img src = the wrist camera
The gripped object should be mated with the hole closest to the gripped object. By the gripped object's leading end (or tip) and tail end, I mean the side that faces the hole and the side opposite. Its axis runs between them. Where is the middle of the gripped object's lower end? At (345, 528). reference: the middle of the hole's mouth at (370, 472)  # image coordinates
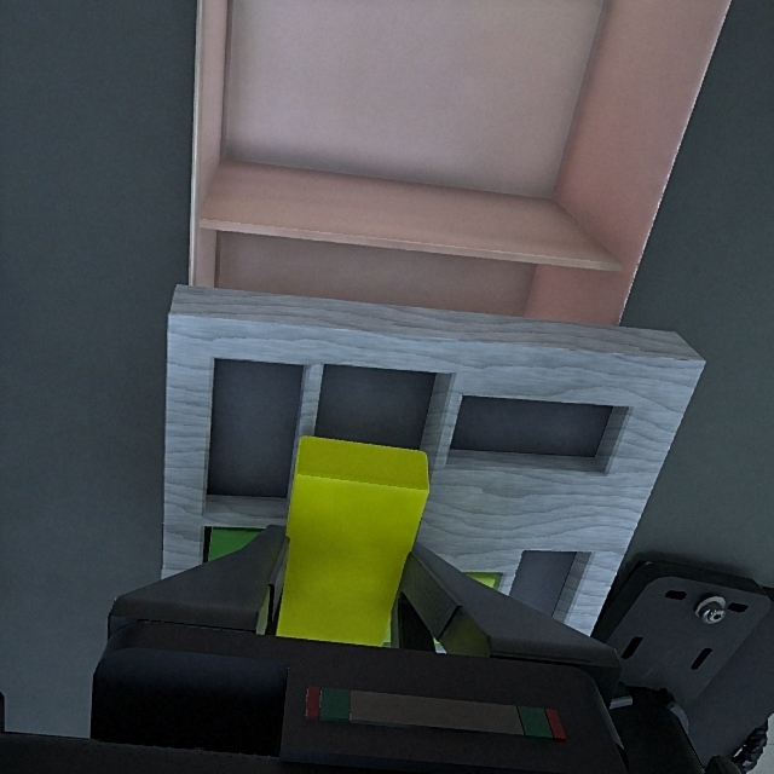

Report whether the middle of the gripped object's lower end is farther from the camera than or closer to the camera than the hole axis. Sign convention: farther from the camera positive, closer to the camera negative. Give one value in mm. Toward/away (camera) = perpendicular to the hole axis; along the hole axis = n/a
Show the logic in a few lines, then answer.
Leading end at (345, 528), hole at (370, 472)
Gap along the axis ≈ 13.7 mm
Pushed straight in, it lands at (340, 493)
Its miss has a component of 15.6 px farther from the camera
Scale that way ≈ 3.04 px/mm
Offset = 15.6 / 3.04 = 5.1 mm
=> 5.1

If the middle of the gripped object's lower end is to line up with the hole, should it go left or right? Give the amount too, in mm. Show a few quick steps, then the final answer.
Leading end at (345, 528), hole at (370, 472)
Gap along the axis ≈ 13.7 mm
Pushed straight in, it lands at (340, 493)
Its miss has a component of 32.4 px left
Scale that way ≈ 3.87 px/mm
Offset = 32.4 / 3.87 = 8.4 mm
=> right, 8.4 mm

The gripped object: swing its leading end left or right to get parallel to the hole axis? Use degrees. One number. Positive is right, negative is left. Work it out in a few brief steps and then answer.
Leading end at (345, 528)
10 mm back along its center line: (344, 561)
If it were straight, that would be at (349, 557)
The difference has a component of 6.2 px left
At about 4.29 px/mm, that's 6.2 / 4.29 = 1.4 mm
Its tail end leans asin(1.4 / 10) = 8° that way, so its leading end points right
=> -8

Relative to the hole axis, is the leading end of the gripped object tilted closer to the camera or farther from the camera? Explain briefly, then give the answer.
Leading end at (345, 528)
10 mm back along its center line: (344, 561)
If it were straight, that would be at (349, 557)
The difference has a component of 3.0 px farther from the camera
At about 3.15 px/mm, that's 3.0 / 3.15 = 1.0 mm
Its tail end leans asin(1.0 / 10) = 6° that way, so its leading end points closer to the camera
=> closer
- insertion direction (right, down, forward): [-0.14, -0.51, 0.85]
